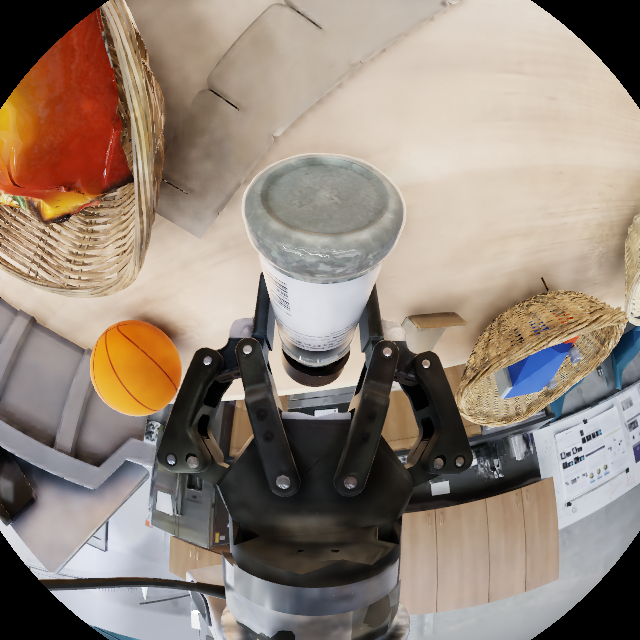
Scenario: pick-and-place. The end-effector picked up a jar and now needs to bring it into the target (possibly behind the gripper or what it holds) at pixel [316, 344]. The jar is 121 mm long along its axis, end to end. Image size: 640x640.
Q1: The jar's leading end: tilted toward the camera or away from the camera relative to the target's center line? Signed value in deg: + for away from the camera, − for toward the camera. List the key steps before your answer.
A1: If it were straight, the jar would be seen about 35° from end-on
It's seen about 20° from end-on
Its back end leans 35 - 20 = 15° toward the camera, so its leading end points away from the camera
Answer: 15
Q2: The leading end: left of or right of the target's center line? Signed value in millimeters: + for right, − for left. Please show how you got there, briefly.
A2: Leading end at (315, 337), target at (316, 344)
Gap along the axis ≈ 9.0 mm
Pushed straight in, it lands at (313, 344)
Its miss has a component of 2.7 px left
Scale that way ≈ 1.41 px/mm
Offset = 2.7 / 1.41 = 1.9 mm
Answer: -1.9
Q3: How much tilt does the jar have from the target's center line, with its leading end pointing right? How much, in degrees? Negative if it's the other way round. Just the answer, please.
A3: 3
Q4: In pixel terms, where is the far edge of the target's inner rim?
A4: (322, 322)
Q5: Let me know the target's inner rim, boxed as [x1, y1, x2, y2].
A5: [286, 321, 344, 371]
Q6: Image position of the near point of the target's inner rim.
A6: (309, 370)
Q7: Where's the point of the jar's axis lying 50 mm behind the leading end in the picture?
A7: (317, 303)
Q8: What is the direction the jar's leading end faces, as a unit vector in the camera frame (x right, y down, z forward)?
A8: [-0.04, 0.41, 0.91]
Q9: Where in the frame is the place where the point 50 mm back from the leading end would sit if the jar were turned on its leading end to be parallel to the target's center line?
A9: (328, 286)
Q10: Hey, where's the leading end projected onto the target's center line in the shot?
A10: (318, 337)
